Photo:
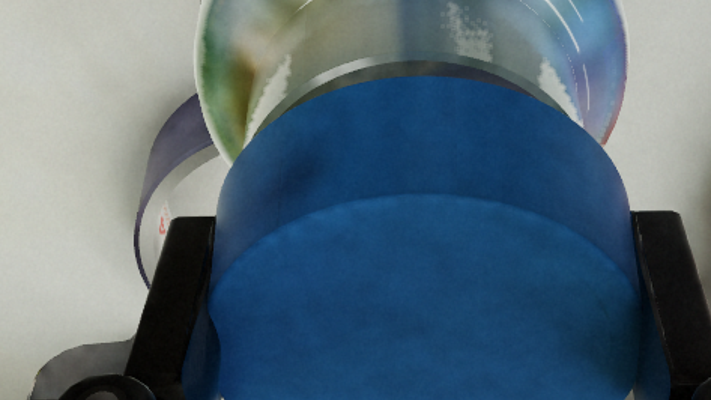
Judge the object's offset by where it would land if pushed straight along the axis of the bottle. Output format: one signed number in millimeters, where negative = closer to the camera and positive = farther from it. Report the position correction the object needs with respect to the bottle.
-1.3
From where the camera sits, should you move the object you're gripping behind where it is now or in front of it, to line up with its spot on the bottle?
In front
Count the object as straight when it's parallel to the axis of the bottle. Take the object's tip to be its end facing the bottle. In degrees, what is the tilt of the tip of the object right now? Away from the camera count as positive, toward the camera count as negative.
-3.5°
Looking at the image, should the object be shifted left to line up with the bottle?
Yes
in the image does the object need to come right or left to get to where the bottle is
left
